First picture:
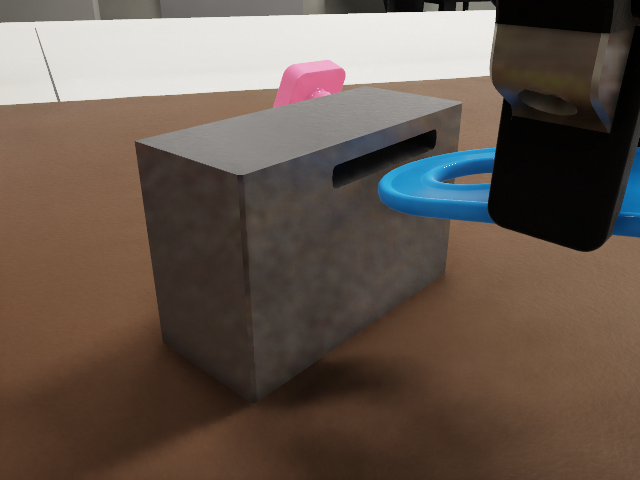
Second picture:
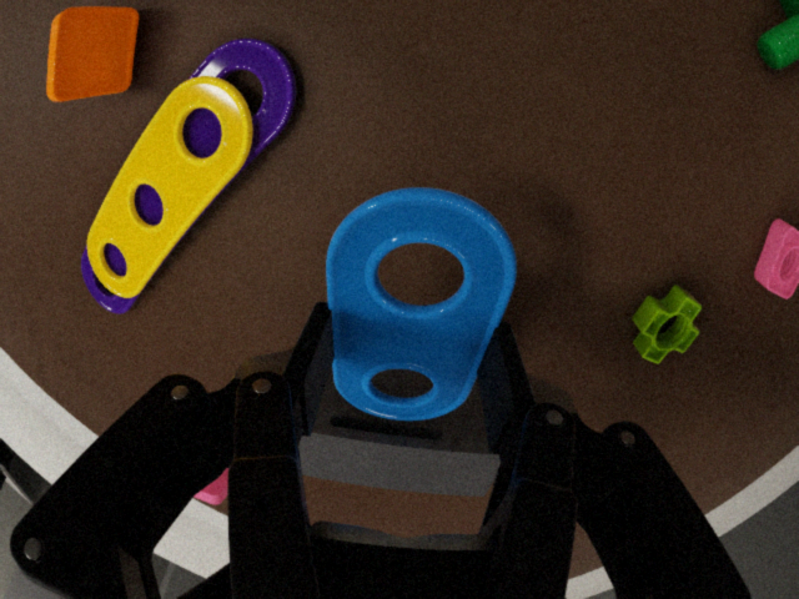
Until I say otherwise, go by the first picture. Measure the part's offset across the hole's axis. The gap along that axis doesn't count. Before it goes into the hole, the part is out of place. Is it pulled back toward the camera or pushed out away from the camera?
Pulled back
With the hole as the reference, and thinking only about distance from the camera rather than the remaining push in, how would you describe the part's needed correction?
Further from the camera
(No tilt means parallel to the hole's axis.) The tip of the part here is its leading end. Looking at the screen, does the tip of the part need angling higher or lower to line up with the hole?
Higher
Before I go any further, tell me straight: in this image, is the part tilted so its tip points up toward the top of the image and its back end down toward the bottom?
No
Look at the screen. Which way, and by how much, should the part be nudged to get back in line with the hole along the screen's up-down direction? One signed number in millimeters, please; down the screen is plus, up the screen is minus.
-4.4 mm
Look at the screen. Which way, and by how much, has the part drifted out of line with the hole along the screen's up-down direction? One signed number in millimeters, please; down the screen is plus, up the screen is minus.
+4.4 mm
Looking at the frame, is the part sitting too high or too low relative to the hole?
Too low
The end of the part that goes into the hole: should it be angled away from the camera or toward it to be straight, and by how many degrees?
Toward the camera, 3.1°
